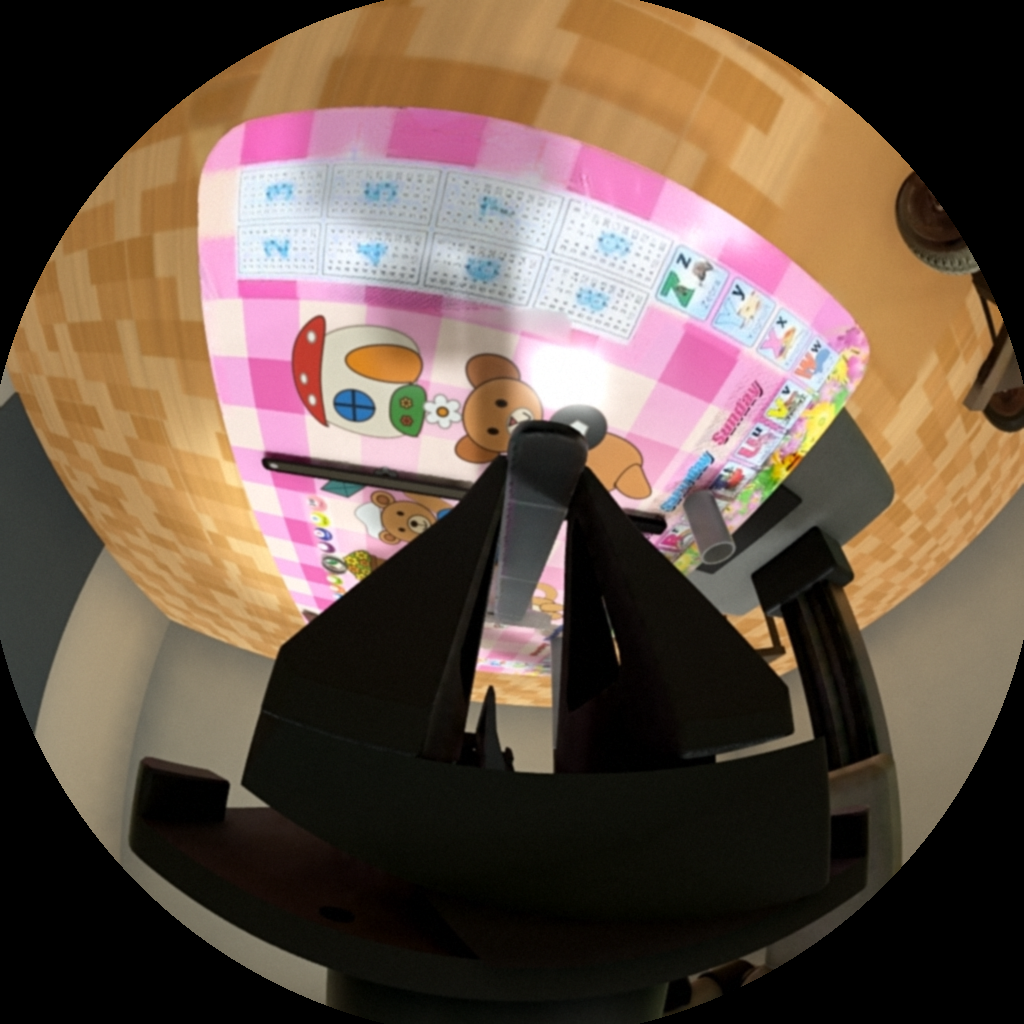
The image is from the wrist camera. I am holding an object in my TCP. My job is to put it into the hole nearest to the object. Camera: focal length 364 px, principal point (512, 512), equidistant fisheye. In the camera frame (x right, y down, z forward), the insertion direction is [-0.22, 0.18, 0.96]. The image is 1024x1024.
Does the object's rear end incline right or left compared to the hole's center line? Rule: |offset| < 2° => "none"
left

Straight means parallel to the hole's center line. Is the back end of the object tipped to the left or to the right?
left

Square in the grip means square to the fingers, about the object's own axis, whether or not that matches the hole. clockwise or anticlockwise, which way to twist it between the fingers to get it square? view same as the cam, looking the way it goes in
anticlockwise

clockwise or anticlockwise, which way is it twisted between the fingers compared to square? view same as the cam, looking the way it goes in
clockwise

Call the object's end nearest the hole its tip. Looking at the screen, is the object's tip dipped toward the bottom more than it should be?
Yes

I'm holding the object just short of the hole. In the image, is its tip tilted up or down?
Down
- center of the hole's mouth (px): (500, 616)
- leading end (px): (507, 618)
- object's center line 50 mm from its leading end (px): (512, 597)
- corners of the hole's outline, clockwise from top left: (487, 611), (515, 615), (514, 621), (486, 617)
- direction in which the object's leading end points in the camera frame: [-0.07, 0.50, 0.86]
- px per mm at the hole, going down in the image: 1.5
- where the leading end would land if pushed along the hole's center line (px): (507, 618)
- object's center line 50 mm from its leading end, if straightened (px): (526, 627)
